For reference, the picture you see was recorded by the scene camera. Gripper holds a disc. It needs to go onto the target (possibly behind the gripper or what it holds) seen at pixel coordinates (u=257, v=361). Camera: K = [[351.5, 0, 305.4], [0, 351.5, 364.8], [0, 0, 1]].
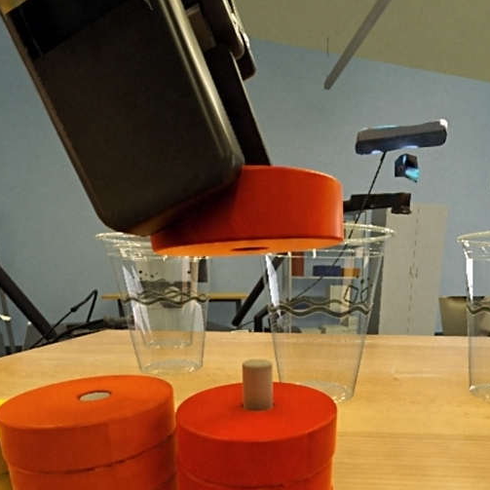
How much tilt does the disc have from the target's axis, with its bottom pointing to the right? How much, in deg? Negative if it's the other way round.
5

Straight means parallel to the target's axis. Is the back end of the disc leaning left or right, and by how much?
Left, 5°

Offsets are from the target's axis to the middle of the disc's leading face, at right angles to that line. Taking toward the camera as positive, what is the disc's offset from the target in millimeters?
2.6 mm

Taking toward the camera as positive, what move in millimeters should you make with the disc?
-2.6 mm
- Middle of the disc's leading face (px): x=251, y=249
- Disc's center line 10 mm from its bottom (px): x=246, y=195
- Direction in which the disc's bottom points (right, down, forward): [0.06, 0.97, 0.25]
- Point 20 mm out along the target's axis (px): x=255, y=269
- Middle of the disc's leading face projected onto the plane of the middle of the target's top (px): x=254, y=364
